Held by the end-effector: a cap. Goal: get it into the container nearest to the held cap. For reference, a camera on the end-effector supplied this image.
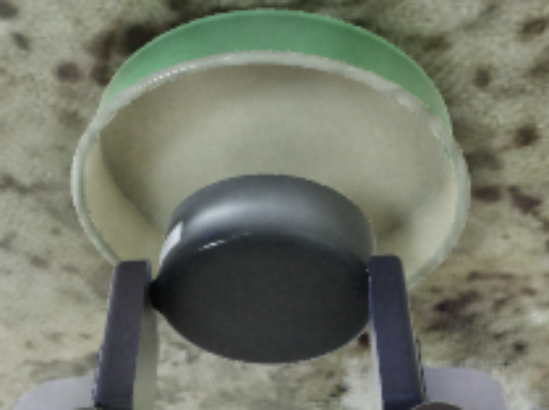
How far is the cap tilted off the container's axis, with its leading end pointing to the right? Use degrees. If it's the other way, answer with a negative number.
-1
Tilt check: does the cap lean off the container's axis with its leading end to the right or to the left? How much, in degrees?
1 degree left
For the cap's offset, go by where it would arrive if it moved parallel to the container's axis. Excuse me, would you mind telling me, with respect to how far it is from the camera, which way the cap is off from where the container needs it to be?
Too far from the camera
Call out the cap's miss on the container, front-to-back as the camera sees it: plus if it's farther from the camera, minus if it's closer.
+8 mm
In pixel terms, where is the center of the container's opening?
(270, 206)
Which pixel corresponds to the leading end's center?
(269, 243)
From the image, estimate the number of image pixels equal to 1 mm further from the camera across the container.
3.5
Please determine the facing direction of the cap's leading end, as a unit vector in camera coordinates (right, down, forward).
[0.01, -0.63, 0.78]
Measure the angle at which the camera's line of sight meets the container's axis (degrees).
49
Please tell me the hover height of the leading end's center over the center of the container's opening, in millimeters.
2
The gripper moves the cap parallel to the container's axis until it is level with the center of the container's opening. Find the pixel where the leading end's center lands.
(270, 234)
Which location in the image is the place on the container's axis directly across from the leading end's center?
(269, 215)
